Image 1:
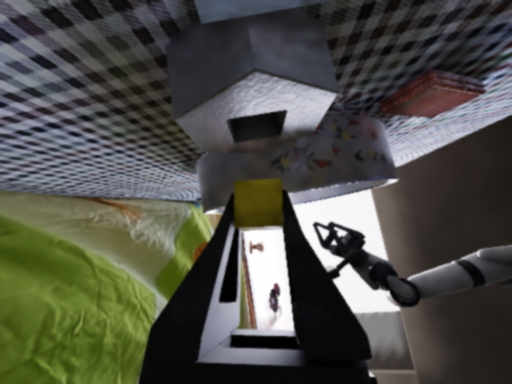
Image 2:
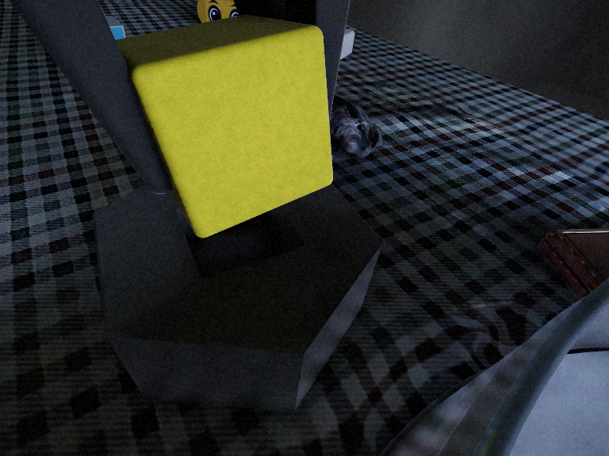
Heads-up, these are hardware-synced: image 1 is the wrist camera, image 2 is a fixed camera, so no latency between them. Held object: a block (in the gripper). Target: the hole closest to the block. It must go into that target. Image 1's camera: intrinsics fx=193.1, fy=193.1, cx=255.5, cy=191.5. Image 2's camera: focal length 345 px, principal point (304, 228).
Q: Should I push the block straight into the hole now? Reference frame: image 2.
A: Not yet. Tilt the block's tail end 9° right and 6° towards the camera, pivoting on its leading end. Turn it 5° clockwise, as seen from its tail end. Shift the block 2 mm left and 18 mm away from the camera. Then slide it straight in.

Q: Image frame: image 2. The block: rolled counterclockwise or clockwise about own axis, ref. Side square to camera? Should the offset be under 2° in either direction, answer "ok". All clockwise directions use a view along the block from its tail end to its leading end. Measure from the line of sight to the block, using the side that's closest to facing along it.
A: Counterclockwise

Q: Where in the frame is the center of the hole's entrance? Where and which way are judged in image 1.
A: (257, 128)

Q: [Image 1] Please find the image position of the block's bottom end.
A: (259, 185)

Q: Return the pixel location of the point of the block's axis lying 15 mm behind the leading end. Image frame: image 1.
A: (260, 209)

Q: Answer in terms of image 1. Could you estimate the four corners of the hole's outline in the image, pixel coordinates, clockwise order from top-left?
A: (225, 119), (287, 109), (280, 135), (234, 143)

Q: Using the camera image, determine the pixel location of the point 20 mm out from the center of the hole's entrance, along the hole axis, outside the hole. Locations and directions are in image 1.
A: (263, 162)

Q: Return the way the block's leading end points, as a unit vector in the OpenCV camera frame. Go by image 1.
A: [-0.03, -0.96, 0.27]

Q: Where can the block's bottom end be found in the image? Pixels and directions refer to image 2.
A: (243, 181)

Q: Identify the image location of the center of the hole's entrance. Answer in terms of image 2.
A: (238, 226)

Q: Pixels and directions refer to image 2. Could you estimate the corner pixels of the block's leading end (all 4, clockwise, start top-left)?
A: (161, 178), (272, 140), (336, 185), (199, 244)

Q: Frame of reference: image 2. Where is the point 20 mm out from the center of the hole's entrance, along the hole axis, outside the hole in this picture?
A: (234, 170)

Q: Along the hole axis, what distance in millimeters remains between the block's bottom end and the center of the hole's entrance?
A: 30 mm

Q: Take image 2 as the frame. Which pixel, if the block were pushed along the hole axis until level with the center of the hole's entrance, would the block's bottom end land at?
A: (248, 273)

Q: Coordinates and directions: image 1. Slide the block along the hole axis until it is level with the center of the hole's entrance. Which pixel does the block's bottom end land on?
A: (252, 142)
